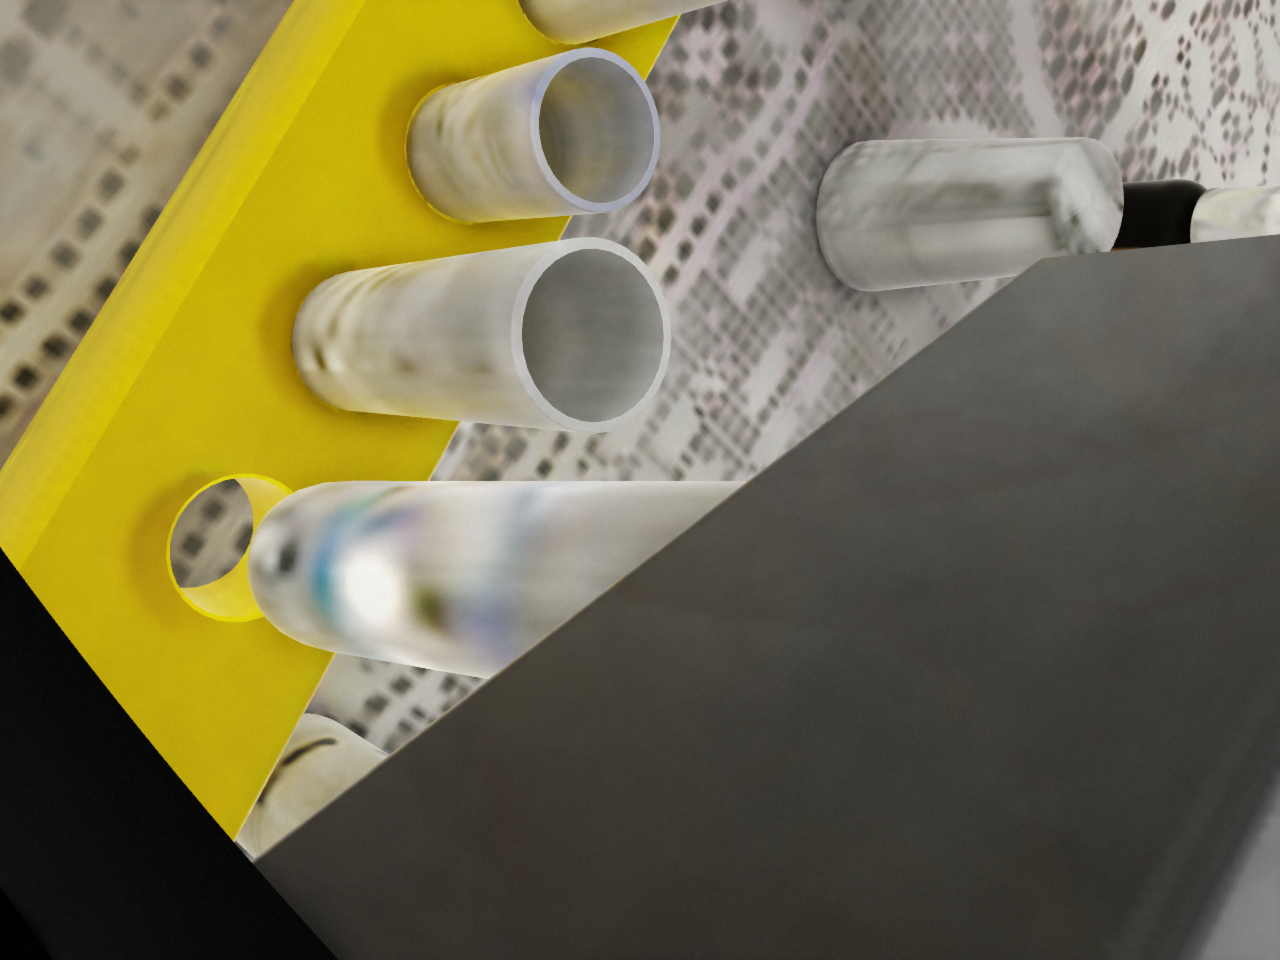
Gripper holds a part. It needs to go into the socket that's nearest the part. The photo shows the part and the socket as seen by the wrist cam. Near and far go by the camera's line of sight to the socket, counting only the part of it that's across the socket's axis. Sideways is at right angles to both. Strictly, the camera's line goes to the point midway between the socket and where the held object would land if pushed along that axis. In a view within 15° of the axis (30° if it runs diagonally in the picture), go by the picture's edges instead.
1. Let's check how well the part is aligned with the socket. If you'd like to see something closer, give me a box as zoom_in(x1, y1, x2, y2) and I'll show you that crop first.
zoom_in(20, 220, 760, 960)
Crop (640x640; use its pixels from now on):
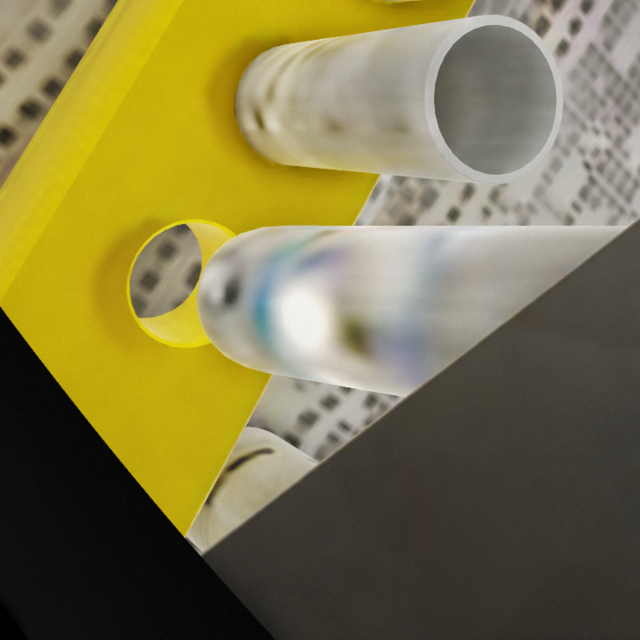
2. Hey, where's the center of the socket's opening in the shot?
[192, 283]
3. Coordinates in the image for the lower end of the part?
[242, 295]
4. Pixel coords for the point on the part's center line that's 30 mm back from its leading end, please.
[425, 312]
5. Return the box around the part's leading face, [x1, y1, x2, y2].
[189, 236, 291, 355]
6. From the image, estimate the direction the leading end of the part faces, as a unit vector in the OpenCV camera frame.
[-0.75, -0.01, 0.66]
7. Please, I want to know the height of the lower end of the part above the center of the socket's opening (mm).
23 mm
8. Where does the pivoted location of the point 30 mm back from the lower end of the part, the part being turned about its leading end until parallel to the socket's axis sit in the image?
[375, 352]
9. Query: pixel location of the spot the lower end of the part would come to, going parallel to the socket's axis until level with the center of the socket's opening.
[170, 265]
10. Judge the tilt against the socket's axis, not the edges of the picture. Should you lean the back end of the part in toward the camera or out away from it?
toward
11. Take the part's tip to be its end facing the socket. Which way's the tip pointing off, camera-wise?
Toward the camera.
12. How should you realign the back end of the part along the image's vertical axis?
Tilt it down
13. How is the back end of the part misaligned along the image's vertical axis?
Tilted up
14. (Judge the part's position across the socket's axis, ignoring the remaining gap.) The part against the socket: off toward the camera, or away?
toward the camera
